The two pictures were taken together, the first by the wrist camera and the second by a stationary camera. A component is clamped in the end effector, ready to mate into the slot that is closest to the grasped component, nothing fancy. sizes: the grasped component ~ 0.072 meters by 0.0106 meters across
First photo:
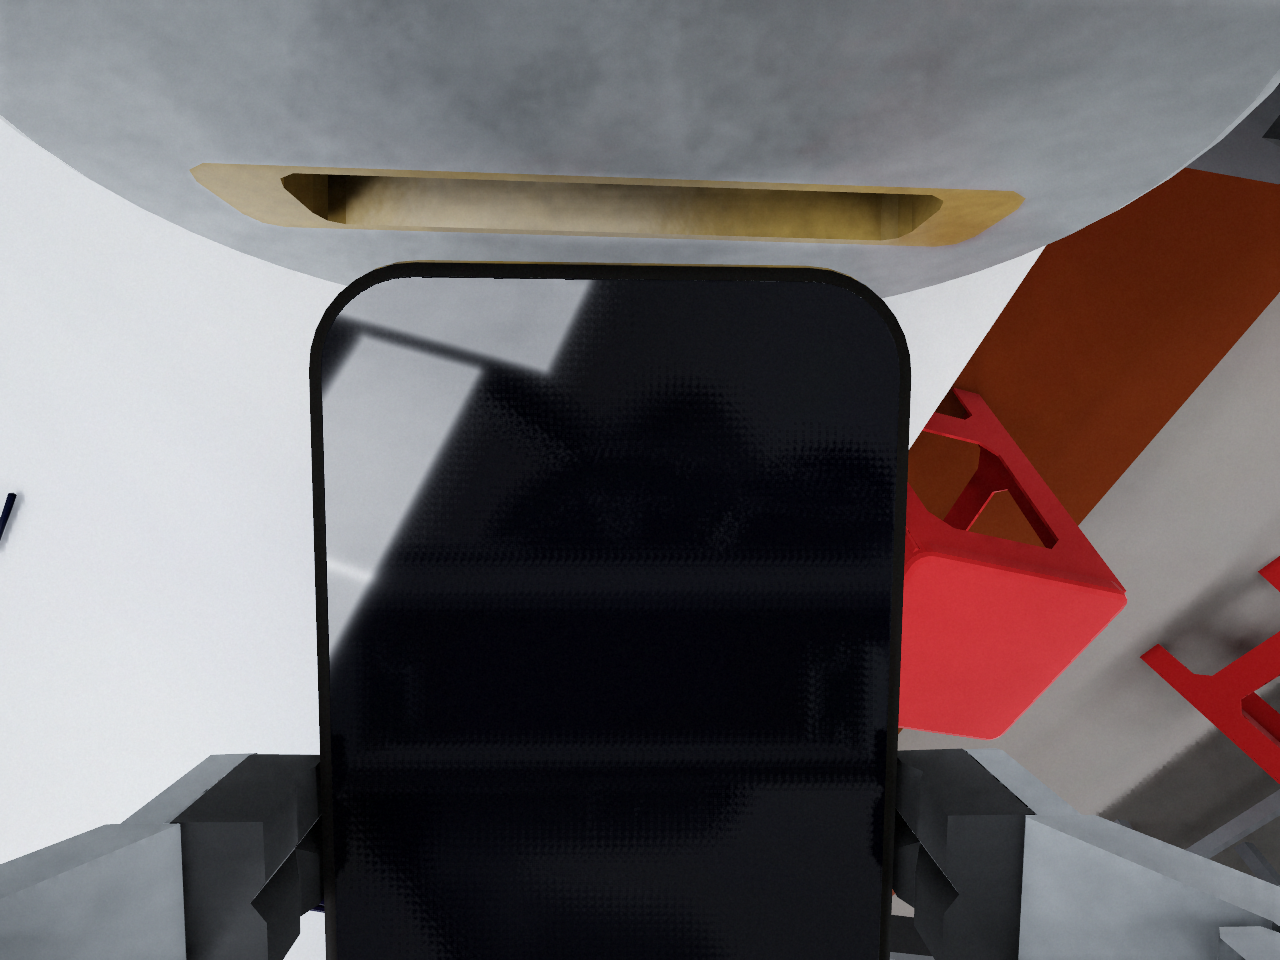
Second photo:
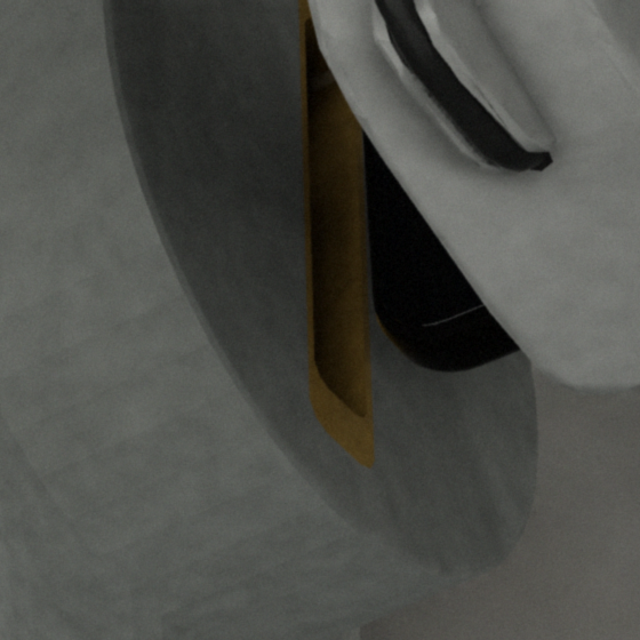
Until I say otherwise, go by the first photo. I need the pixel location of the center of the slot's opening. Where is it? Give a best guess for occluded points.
(619, 210)

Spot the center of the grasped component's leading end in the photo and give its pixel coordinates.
(615, 268)

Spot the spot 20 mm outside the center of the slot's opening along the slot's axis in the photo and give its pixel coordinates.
(617, 377)

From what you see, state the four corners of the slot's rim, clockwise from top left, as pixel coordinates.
(265, 172), (956, 195), (899, 241), (325, 223)

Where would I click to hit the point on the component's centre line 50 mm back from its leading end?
(613, 667)

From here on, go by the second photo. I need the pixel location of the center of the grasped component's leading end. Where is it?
(376, 202)

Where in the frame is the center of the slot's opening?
(334, 211)

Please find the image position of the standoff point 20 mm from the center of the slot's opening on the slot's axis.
(446, 158)

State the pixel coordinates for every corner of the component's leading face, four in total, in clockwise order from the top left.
(352, 46), (382, 81), (401, 365), (369, 330)

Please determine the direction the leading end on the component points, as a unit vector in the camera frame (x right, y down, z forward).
[-0.85, 0.35, 0.40]

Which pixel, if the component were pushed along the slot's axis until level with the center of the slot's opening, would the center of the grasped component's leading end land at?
(340, 219)

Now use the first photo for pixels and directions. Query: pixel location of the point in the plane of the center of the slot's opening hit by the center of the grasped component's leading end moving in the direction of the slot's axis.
(615, 215)

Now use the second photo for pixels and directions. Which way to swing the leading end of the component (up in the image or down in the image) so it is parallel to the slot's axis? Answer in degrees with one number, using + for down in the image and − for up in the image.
2

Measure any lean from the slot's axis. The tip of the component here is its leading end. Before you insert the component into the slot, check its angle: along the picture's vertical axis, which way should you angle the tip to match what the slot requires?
Down

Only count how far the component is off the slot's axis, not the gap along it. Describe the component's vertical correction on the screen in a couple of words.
Move it up

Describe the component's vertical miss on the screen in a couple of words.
Too far down

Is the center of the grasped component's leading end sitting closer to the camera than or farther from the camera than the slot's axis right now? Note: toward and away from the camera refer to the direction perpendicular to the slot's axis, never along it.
Farther

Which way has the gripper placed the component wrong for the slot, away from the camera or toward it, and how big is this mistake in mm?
Away from the camera, 0.7 mm.

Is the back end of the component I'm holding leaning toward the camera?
No.

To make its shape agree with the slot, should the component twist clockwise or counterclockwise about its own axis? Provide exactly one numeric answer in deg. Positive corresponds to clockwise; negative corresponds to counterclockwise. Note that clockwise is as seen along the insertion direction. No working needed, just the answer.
1

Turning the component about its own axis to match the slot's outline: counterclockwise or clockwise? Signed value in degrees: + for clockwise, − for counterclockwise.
1
